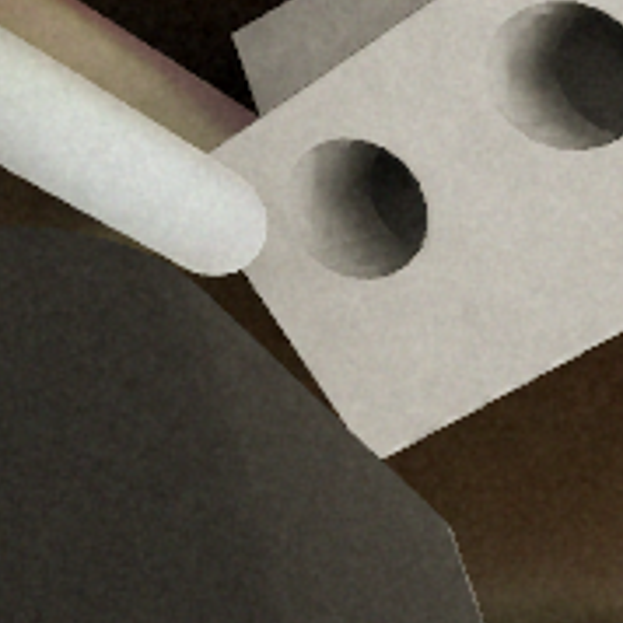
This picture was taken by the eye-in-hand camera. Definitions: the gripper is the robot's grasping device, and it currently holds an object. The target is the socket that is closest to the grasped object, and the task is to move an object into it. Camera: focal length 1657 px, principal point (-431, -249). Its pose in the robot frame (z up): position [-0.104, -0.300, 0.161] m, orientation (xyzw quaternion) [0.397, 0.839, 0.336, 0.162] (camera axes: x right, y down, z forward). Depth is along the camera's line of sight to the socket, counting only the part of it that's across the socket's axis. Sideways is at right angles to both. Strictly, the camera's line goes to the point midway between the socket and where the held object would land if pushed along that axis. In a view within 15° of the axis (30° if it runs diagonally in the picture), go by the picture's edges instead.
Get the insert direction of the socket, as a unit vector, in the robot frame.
[0.00, 0.90, -0.43]
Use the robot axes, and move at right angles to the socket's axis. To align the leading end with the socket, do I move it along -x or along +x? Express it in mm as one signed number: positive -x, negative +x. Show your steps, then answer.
Move toward the bottom of the picture ≈ 1.0 mm, along [0.20, 0.42, 0.88]
Move to the far side ≈ -2.1 mm, along [0.98, -0.09, -0.18]
x: 1.0 × 0.2 + -2.1 × 0.98 = -1.9 mm
=> 1.9
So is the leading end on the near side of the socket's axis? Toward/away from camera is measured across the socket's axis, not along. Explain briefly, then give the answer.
Leading end at (221, 226), socket at (354, 208)
Gap along the axis ≈ 34.0 mm
Pushed straight in, it lands at (335, 203)
Its miss has a component of 16.9 px to the far side
Scale that way ≈ 7.91 px/mm
Offset = 16.9 / 7.91 = 2.1 mm
=> no
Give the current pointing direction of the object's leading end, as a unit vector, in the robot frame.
[0.13, 0.98, -0.13]
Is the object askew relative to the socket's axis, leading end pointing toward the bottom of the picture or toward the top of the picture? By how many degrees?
down, 19°
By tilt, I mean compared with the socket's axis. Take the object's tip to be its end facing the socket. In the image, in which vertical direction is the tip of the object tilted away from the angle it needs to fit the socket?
Down
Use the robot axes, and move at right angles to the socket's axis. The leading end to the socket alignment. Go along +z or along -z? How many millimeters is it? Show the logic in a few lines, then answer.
Move toward the bottom of the picture ≈ 1.0 mm, along [0.20, 0.42, 0.88]
Move to the far side ≈ -2.1 mm, along [0.98, -0.09, -0.18]
z: 1.0 × 0.88 + -2.1 × -0.18 = 1.3 mm
=> +z, 1.3 mm
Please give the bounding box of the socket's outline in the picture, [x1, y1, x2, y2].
[285, 138, 427, 278]
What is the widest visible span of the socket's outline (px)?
153 px
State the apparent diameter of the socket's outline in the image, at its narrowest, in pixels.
132 px
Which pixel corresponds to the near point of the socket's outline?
(424, 193)
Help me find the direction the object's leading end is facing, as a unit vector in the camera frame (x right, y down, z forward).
[0.68, 0.43, 0.59]
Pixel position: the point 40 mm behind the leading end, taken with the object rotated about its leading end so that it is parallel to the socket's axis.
(43, 263)
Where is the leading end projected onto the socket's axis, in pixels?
(242, 232)
